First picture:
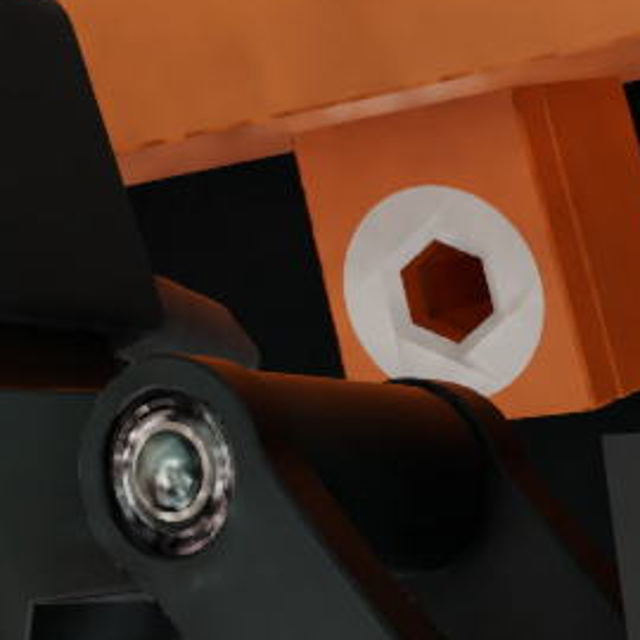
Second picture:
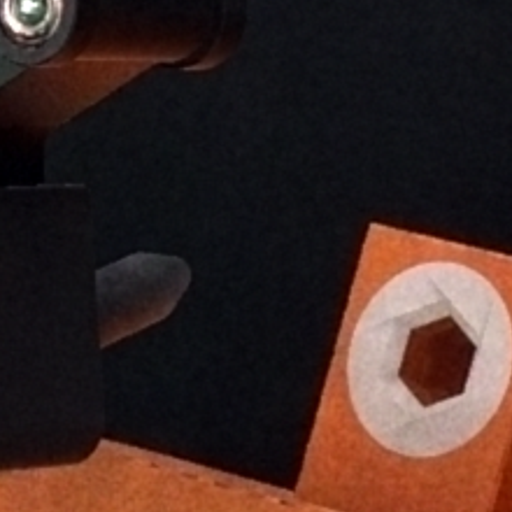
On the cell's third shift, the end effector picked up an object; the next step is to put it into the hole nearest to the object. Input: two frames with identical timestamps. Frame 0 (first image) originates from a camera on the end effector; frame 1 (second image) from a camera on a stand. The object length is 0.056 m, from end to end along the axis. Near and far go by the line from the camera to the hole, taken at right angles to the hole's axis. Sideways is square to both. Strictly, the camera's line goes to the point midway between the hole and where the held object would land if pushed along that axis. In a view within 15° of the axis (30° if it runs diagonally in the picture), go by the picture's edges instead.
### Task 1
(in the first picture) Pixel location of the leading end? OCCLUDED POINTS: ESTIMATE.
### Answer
(246, 363)

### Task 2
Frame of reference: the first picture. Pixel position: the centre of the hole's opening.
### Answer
(440, 293)

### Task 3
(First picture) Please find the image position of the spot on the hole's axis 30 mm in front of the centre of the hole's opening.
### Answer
(223, 354)

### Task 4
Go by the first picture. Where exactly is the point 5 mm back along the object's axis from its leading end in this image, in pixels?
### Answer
(191, 339)

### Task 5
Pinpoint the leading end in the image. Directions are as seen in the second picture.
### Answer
(179, 272)

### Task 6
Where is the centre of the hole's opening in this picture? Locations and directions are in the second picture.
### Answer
(430, 358)

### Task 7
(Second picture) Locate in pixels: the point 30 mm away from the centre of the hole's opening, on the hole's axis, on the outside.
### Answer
(200, 287)

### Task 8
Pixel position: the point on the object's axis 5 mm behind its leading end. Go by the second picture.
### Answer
(139, 290)

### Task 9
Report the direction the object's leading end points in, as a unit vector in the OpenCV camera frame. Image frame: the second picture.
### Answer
[0.59, -0.31, 0.74]

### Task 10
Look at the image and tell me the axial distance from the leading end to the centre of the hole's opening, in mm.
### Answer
30.6

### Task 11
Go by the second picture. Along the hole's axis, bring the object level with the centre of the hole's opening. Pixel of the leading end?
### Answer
(414, 345)

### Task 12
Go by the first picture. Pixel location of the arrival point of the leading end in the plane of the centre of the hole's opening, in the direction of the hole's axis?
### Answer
(465, 300)

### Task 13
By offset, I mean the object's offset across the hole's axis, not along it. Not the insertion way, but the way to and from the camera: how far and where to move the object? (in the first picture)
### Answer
1.6 mm farther from the camera

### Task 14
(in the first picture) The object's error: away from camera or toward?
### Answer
Toward the camera.

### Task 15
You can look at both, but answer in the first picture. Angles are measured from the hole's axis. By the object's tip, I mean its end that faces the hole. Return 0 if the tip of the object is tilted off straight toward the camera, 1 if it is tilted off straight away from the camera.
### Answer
0

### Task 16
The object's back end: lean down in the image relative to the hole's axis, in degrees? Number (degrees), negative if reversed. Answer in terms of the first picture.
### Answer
-25.3

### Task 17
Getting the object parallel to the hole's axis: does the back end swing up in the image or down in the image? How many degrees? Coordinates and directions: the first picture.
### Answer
25.3° down
